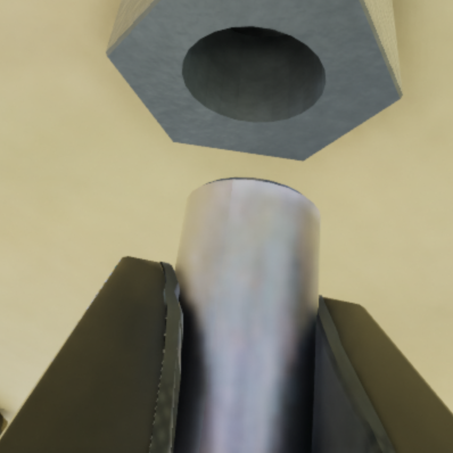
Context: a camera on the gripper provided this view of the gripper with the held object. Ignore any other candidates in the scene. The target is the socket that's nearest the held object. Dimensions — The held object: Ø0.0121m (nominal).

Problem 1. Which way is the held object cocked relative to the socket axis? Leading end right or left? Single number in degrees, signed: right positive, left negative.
+1
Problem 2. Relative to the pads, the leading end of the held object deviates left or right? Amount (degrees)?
0 degrees
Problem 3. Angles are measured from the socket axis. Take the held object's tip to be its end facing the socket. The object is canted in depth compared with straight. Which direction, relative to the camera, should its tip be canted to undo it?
Away from the camera
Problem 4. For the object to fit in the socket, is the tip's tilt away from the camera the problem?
No
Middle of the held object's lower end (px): (253, 207)
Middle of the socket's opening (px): (253, 77)
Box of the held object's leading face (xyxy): [187, 172, 321, 237]
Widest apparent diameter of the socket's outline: 145 px
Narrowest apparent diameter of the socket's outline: 95 px
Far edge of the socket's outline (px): (249, 122)
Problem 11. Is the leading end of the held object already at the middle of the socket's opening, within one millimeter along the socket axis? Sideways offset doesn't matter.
No
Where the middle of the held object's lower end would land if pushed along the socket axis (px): (262, 78)
